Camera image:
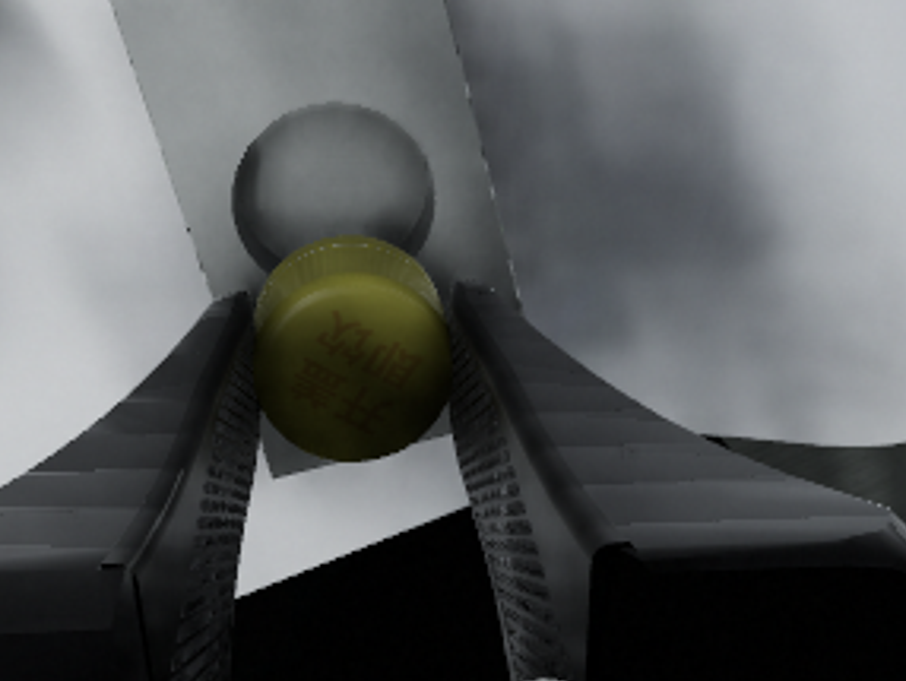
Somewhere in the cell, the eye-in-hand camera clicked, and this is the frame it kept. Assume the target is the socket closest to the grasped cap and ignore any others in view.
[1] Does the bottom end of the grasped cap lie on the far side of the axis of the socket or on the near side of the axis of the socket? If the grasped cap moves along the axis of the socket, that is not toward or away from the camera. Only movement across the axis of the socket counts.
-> far side
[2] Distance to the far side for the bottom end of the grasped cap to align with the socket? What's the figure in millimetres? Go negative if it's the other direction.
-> -19.4
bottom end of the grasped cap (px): (348, 322)
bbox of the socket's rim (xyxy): [231, 102, 435, 296]
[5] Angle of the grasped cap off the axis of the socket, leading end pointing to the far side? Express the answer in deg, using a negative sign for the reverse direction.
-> 2
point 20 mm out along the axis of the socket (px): (336, 248)
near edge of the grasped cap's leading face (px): (341, 234)
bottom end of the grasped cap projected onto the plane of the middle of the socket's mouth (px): (346, 308)
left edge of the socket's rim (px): (232, 210)
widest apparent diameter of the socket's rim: 204 px
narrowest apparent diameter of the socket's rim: 193 px
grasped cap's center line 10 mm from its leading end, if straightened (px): (350, 354)
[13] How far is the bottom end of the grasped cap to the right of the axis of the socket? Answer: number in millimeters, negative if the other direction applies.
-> 0.8
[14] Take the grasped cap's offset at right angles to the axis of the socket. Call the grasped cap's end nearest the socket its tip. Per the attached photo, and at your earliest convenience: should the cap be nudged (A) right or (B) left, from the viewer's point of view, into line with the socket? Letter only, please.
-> B
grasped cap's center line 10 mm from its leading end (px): (351, 352)
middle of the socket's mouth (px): (333, 202)
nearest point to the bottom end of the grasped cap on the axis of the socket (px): (334, 213)
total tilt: 2 degrees
